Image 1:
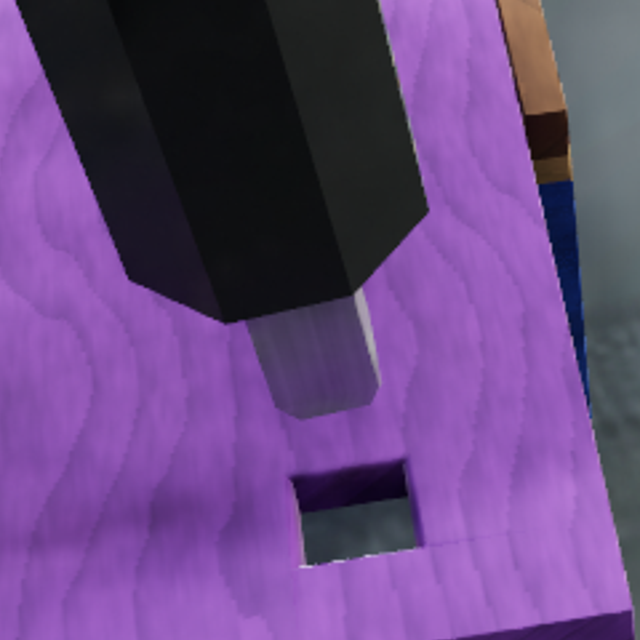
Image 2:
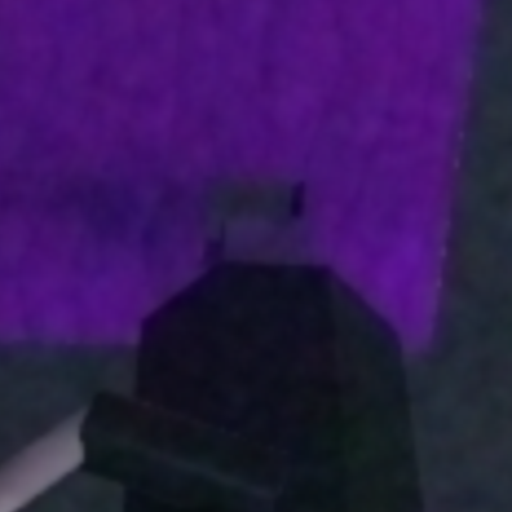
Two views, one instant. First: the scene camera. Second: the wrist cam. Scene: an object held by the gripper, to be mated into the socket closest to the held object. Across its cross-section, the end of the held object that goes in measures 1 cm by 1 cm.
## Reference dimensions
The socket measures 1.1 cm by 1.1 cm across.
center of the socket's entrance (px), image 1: (352, 508)
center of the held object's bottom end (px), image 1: (331, 386)
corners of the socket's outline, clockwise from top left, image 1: (287, 473), (405, 455), (419, 543), (297, 562)
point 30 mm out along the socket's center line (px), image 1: (306, 279)
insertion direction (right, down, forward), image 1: [0.06, 0.64, 0.77]
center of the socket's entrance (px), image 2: (251, 224)
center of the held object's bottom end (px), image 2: (263, 241)
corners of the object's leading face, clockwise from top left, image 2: (230, 209), (301, 212), (296, 272), (226, 268)
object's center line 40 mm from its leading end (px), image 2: (268, 471)
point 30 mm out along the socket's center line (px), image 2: (274, 361)
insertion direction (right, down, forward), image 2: [-0.04, -0.44, 0.89]
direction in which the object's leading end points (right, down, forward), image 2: [0.04, -0.49, 0.87]
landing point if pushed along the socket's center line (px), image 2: (254, 191)
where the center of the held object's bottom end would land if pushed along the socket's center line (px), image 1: (349, 473)

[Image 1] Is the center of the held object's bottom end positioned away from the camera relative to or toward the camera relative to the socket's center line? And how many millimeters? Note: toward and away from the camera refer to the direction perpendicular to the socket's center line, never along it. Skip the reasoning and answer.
away, 5 mm

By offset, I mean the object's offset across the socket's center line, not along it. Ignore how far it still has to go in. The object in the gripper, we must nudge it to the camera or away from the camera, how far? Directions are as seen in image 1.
To the camera, 5 mm.

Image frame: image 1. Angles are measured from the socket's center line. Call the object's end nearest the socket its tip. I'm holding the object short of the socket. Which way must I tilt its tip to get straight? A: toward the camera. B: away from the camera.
A

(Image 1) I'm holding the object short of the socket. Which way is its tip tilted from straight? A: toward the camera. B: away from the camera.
B

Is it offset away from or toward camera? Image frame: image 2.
Toward

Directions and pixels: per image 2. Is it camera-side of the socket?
Yes.

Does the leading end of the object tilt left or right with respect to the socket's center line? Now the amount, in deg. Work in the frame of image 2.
right, 5°

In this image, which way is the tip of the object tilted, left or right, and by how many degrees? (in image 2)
Right, 5 degrees
